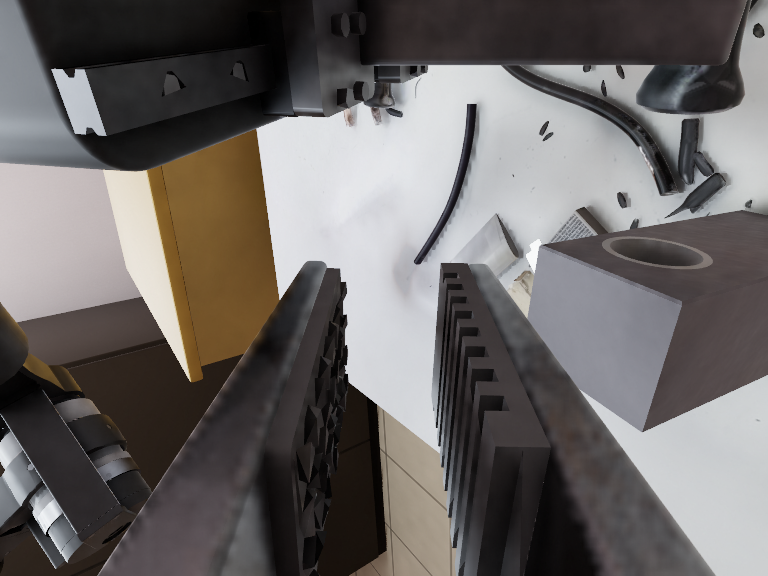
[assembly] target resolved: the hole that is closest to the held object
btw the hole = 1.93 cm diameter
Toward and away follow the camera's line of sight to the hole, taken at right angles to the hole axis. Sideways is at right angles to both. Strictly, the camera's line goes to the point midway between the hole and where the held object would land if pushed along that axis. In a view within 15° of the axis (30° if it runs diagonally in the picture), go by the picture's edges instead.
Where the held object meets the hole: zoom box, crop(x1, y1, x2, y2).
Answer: crop(478, 30, 768, 320)
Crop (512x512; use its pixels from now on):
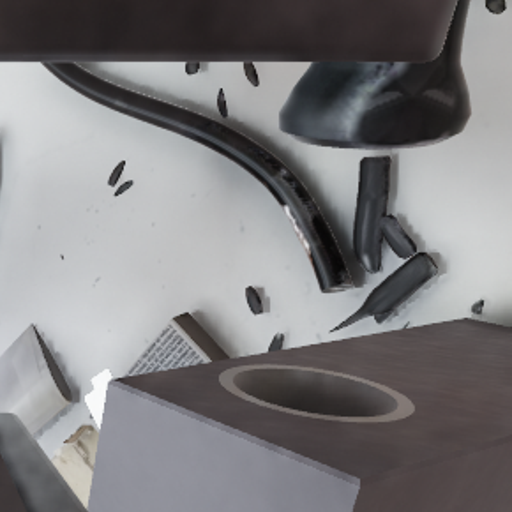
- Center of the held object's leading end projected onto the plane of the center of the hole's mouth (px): [296, 396]
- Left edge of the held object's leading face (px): [276, 138]
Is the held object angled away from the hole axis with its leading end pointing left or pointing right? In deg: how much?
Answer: 1.3° right
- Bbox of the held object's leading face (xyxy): [275, 125, 460, 155]
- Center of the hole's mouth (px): [312, 390]
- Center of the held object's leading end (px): [364, 139]
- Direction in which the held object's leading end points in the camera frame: [0.08, 0.86, 0.50]
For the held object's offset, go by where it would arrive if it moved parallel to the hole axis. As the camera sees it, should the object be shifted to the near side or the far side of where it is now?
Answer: the far side
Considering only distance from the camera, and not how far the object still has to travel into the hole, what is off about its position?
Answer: It is too close to the camera
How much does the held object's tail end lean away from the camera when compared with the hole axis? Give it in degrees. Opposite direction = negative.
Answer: -8.3
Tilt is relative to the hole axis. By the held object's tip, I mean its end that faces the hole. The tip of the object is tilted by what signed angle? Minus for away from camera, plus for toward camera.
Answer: -8.3°
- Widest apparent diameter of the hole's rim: 167 px
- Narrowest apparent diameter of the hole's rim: 41 px
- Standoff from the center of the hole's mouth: 31.2 mm
